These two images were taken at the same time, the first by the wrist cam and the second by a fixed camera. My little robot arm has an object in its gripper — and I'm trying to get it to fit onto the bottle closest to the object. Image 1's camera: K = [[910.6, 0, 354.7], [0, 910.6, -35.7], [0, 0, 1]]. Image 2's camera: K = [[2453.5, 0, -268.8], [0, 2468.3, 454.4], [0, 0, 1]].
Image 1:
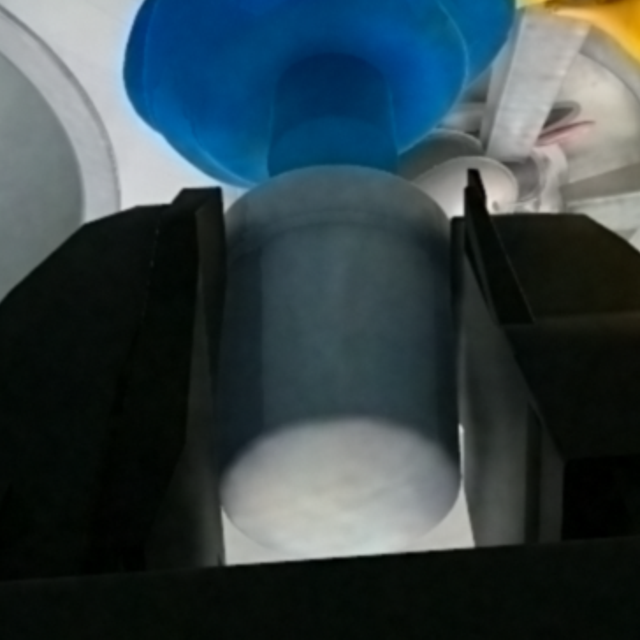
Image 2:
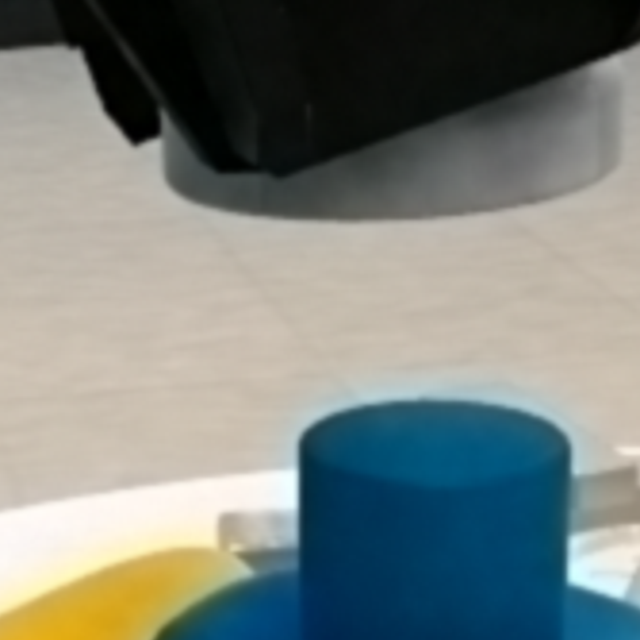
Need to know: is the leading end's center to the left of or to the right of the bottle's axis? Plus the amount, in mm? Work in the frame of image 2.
2.5 mm left
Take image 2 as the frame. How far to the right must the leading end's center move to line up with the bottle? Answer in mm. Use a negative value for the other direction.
2.5
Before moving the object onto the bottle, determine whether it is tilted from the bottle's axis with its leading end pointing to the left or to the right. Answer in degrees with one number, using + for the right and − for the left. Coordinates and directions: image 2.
1
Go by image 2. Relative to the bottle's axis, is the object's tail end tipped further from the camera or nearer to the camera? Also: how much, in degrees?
0 degrees
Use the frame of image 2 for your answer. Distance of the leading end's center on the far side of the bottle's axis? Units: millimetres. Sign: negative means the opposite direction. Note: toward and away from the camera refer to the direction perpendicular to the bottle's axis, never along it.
-1.1
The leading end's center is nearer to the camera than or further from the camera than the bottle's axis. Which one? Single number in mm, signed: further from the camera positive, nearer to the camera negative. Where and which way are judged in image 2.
-1.1
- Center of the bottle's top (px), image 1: [333, 167]
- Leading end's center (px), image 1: [333, 257]
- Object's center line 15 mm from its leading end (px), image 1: [337, 391]
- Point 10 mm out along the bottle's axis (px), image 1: [334, 231]
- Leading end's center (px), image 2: [388, 171]
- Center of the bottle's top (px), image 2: [432, 436]
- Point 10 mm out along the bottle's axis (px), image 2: [433, 270]
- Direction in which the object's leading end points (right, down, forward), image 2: [0.10, 0.95, 0.31]
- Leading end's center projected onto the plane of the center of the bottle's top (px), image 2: [388, 442]
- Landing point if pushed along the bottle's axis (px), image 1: [330, 149]
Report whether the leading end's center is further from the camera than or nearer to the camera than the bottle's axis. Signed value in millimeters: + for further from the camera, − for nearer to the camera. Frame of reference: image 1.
-2.7
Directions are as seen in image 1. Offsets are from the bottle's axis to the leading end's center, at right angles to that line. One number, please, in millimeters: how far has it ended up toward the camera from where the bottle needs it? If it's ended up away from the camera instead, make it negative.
+2.7 mm
